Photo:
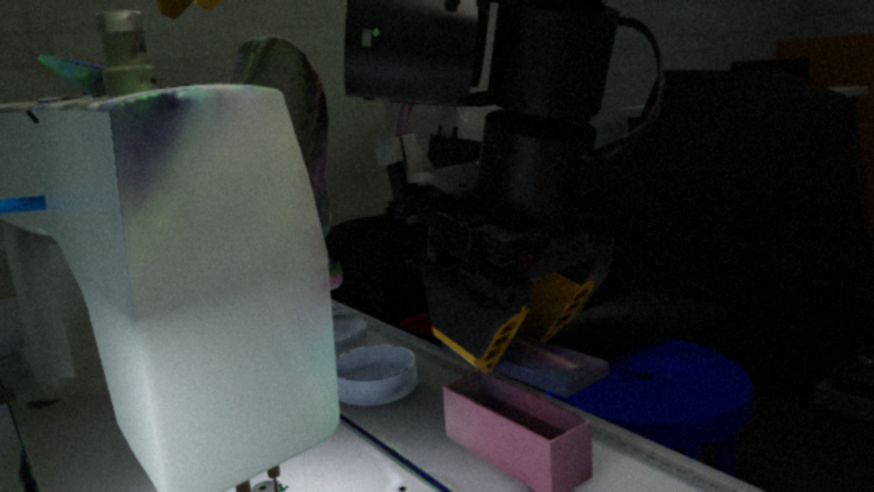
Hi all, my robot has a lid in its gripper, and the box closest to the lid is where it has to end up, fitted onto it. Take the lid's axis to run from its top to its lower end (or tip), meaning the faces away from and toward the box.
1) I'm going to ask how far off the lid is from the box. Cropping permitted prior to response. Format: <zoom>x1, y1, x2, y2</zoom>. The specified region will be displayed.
<zoom>370, 182, 680, 492</zoom>
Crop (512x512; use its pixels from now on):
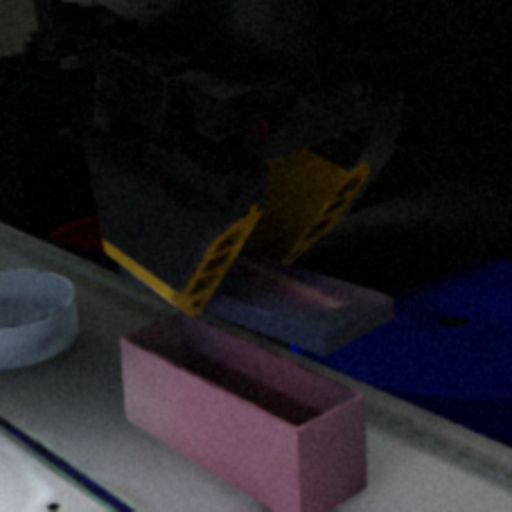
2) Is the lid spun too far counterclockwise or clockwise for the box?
Counterclockwise
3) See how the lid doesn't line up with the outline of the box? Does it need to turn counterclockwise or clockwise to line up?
clockwise
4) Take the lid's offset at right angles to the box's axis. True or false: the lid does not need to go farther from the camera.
True
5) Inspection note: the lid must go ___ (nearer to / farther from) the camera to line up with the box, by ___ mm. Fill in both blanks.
Nearer to, 2.9 mm
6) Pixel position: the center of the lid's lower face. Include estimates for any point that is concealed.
(248, 297)
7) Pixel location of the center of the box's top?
(234, 363)
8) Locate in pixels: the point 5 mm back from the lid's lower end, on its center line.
(247, 284)
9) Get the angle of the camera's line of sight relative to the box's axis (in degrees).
62 degrees
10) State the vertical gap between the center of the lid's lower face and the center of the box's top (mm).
24.3 mm
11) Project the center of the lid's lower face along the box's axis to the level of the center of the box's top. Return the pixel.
(251, 359)
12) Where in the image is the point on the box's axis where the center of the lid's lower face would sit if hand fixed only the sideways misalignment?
(231, 301)
